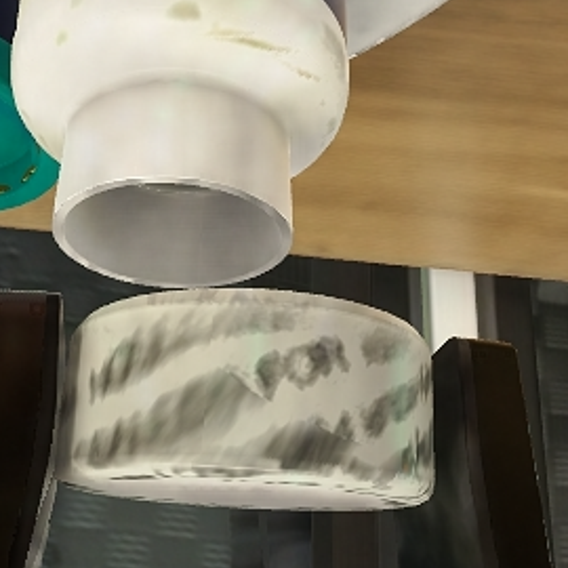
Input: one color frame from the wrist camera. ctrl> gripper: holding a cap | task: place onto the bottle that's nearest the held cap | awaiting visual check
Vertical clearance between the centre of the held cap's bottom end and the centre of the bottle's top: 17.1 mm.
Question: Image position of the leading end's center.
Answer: [250, 342]
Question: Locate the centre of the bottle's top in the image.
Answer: [172, 241]
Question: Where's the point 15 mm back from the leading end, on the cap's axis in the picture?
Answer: [243, 477]
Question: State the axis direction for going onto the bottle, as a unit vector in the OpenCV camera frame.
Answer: [0.03, -0.96, 0.29]
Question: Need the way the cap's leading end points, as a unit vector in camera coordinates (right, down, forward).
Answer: [0.06, -0.97, 0.24]
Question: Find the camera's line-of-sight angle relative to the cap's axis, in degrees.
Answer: 74.0°
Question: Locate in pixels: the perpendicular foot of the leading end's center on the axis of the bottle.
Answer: [166, 366]
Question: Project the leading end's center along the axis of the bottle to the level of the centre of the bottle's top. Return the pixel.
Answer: [252, 204]
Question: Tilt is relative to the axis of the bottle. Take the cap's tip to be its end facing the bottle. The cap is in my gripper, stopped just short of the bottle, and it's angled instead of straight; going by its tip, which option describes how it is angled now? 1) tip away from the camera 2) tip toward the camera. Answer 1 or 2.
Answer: 2
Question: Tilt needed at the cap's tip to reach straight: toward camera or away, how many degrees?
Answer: Away, 3.4°
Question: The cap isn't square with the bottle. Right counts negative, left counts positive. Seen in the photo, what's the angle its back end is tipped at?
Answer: 1.7°
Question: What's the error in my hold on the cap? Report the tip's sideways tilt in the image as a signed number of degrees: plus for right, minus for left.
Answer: 1.7°
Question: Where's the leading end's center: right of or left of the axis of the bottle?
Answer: right
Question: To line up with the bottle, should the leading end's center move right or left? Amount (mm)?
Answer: left, 9.7 mm
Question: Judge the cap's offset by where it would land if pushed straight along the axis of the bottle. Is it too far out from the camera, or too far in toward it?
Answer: Too far in toward the camera, 10.3 mm.
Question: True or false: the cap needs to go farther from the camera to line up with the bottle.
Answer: True
